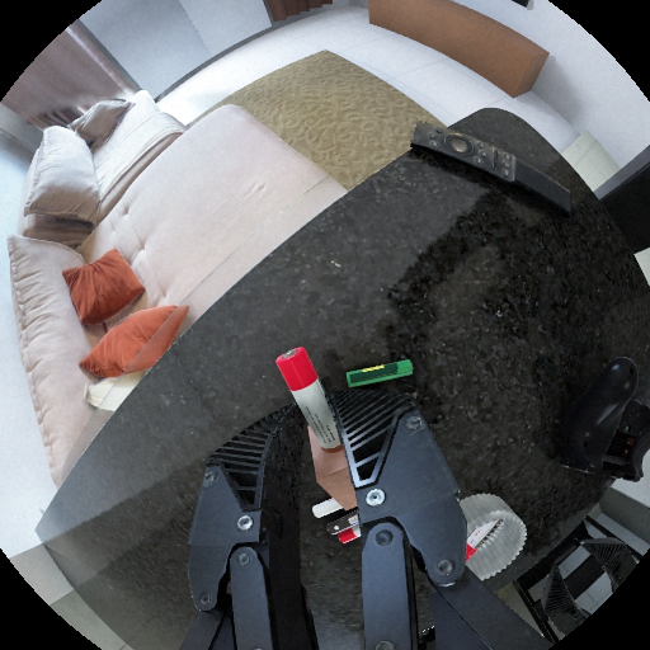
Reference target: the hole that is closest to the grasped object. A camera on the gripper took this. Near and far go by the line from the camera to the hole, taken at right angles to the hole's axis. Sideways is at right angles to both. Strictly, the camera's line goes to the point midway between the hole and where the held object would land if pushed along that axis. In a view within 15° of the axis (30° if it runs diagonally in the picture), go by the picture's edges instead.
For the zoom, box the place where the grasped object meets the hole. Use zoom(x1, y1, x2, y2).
zoom(250, 350, 380, 480)
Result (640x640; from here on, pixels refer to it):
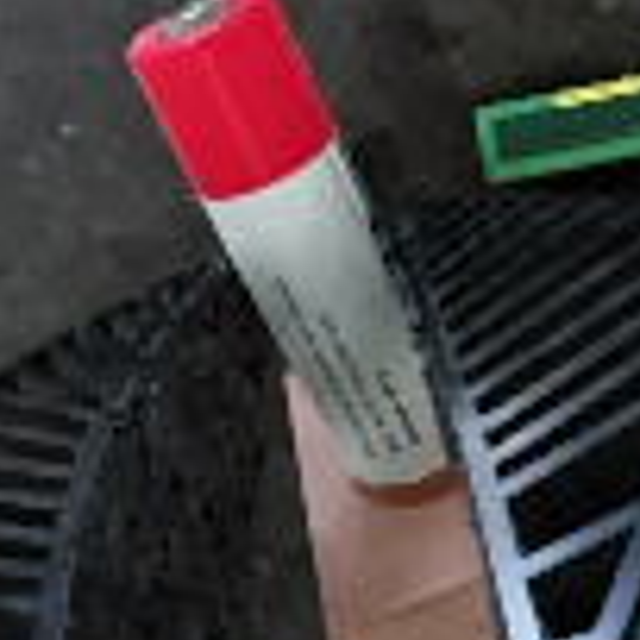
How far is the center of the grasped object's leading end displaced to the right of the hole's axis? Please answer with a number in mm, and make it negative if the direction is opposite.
-1.9
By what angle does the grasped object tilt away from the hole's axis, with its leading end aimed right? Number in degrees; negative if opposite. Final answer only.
-6
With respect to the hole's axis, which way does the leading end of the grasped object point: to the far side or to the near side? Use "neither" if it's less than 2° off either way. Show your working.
If it were straight, the grasped object would be seen about 49° from end-on
It's seen about 57° from end-on
Its rear end leans 57 - 49 = 8° to the far side, so its leading end points to the near side
=> Near side
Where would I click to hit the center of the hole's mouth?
[429, 432]
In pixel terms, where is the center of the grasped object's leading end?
[412, 440]
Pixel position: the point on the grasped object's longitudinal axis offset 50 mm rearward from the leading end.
[191, 10]
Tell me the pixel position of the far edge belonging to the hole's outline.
[395, 384]
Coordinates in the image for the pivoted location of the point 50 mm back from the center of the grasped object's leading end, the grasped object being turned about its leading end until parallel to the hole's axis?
[149, 62]
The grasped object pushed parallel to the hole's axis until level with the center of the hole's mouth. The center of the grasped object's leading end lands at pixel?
[419, 450]
